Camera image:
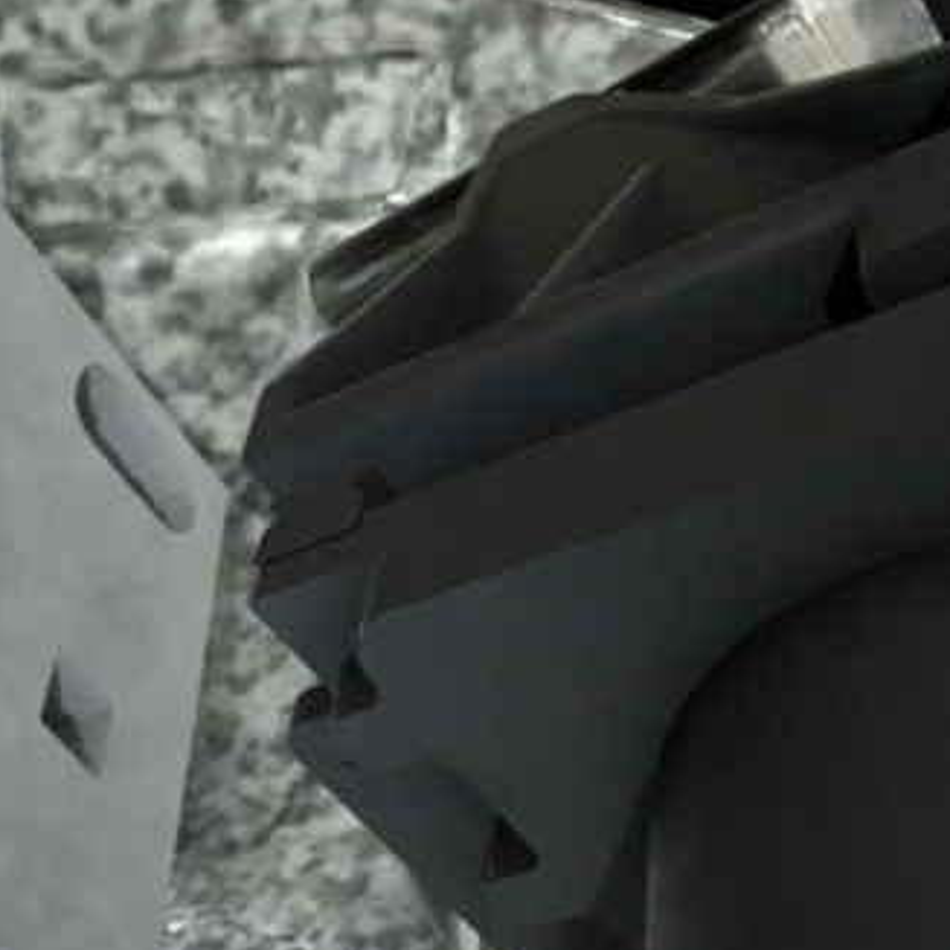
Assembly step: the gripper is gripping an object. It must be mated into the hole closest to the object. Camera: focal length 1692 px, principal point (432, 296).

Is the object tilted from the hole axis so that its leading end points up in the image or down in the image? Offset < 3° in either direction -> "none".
down
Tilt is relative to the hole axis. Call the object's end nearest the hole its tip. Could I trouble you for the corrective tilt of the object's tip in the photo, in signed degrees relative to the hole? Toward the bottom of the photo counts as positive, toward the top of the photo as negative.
-5°
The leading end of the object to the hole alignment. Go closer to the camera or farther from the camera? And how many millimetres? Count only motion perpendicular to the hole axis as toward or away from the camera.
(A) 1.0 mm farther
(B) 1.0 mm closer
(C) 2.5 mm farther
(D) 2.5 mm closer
C
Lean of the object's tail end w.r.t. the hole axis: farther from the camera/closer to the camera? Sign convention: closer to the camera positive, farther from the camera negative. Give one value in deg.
0
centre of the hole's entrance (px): (138, 450)
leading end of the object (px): (354, 338)
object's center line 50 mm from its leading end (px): (702, 143)
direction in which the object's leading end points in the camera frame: [-0.84, 0.47, 0.27]
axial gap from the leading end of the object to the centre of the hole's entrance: 34.9 mm
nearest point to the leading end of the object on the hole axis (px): (365, 347)
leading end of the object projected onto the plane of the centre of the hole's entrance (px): (125, 442)
